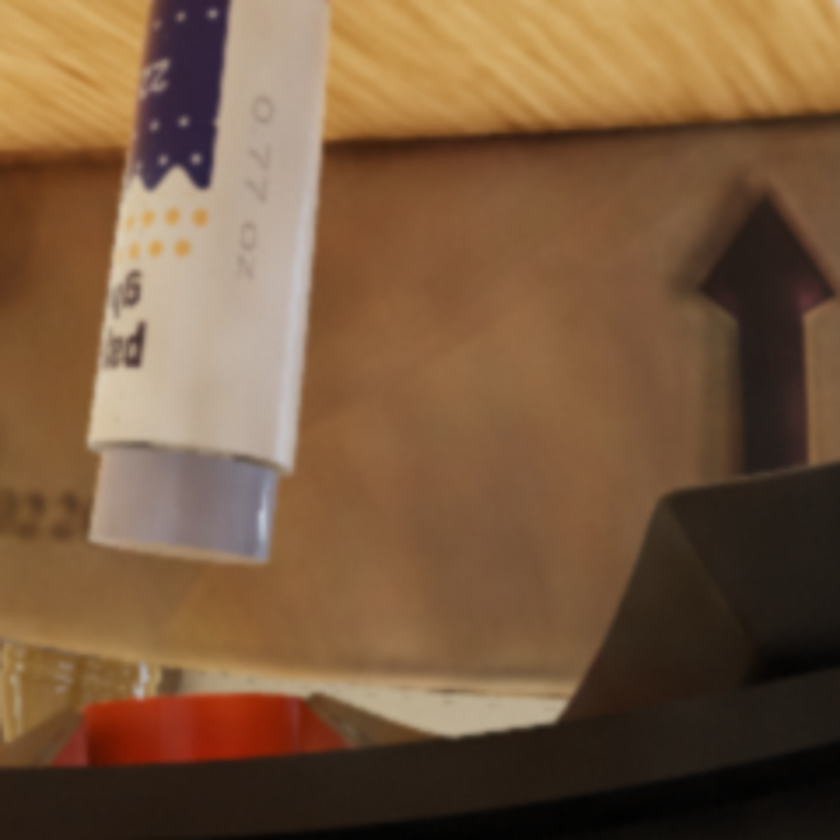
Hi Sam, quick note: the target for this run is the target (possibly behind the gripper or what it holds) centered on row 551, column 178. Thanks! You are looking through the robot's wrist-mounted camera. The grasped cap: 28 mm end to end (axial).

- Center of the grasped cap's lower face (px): (192, 705)
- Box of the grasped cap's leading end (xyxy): [79, 692, 305, 716]
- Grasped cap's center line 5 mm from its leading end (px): (193, 746)
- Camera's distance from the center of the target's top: 17.0 cm
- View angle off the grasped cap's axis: 84°
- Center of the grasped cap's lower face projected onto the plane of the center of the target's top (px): (214, 556)
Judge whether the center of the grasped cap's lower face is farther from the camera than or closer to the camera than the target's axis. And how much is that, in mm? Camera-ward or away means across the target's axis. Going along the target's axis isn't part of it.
Hard to tell from this view: probably between 24.0 mm closer and 3.0 mm farther. A closer look or another angle would help.
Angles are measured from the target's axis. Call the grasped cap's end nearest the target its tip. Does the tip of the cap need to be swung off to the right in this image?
Yes.
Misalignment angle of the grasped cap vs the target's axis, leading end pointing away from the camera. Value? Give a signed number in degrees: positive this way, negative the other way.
+8
